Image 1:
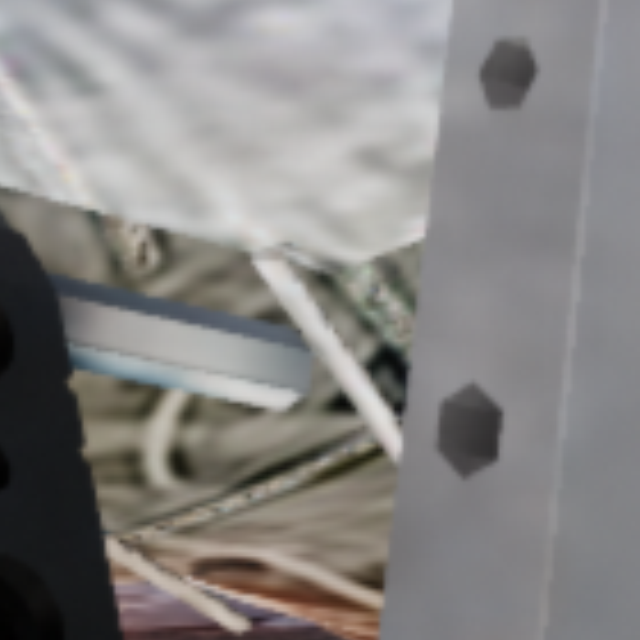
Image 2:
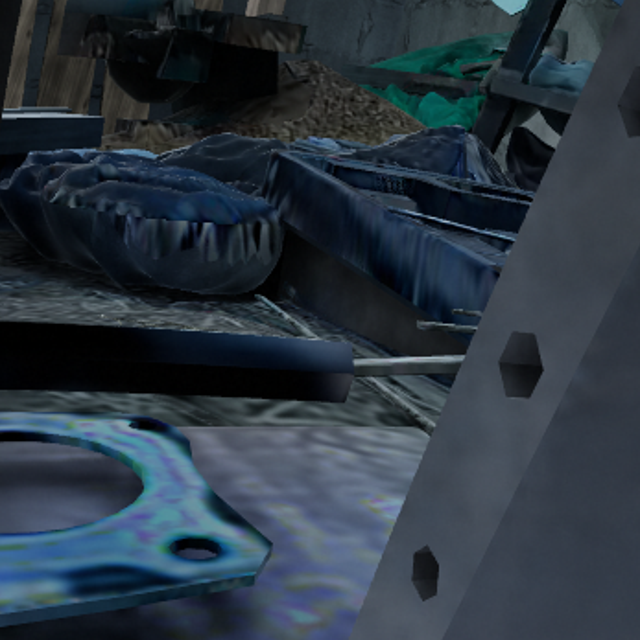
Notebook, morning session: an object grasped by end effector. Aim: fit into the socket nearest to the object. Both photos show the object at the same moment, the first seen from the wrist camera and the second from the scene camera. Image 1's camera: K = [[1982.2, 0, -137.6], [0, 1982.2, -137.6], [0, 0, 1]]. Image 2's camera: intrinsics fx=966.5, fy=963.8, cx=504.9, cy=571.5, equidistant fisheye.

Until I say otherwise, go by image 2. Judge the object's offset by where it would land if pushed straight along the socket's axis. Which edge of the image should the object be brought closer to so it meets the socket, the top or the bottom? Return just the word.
top
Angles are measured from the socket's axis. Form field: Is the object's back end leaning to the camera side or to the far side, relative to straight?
The back end leans 3° to the far side.
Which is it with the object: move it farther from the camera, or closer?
Move it closer to the camera, 1 mm.
